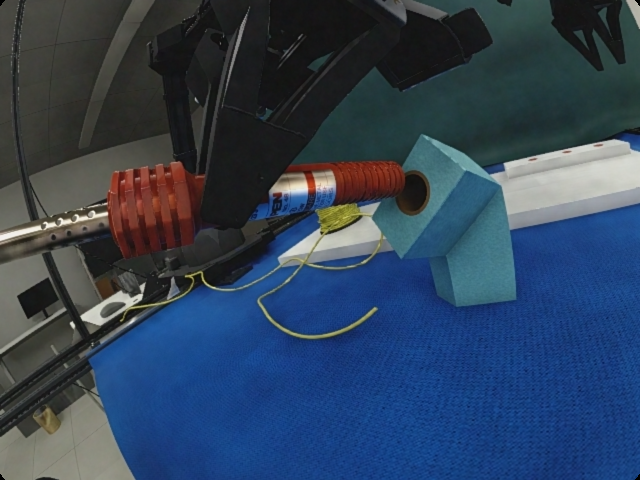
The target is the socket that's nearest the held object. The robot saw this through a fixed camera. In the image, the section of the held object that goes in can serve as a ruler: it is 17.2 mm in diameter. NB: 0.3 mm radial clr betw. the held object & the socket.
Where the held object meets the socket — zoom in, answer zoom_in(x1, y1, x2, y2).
zoom_in(270, 70, 460, 260)
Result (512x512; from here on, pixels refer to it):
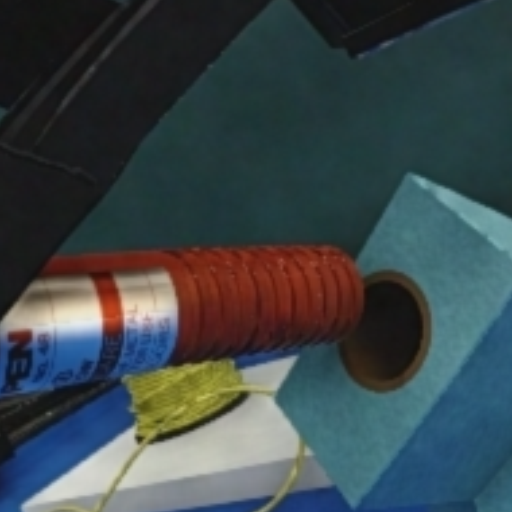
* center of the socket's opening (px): (382, 331)
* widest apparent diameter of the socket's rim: 101 px
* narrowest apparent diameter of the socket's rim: 77 px
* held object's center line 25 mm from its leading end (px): (219, 303)
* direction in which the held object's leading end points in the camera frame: [0.83, -0.20, 0.52]
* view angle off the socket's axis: 39.4°

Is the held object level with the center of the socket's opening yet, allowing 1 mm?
no
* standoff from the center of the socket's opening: 8 mm
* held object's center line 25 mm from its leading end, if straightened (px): (216, 272)
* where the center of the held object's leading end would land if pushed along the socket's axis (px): (361, 300)

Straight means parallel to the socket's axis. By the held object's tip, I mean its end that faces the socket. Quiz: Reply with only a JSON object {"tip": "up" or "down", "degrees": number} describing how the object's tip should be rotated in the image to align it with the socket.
{"tip": "down", "degrees": 10.6}

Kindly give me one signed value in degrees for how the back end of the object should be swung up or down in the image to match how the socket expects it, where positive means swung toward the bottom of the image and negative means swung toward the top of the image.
-10.6°

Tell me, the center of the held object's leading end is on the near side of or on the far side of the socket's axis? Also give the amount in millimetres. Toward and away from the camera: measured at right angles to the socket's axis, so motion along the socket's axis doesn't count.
6 mm to the far side

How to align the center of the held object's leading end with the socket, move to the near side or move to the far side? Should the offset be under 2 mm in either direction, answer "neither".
near side

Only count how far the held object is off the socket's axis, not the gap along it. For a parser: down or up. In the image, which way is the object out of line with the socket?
up

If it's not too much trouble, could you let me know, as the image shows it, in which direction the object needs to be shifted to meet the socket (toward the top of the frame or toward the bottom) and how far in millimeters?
Toward the bottom of the frame, 5 mm
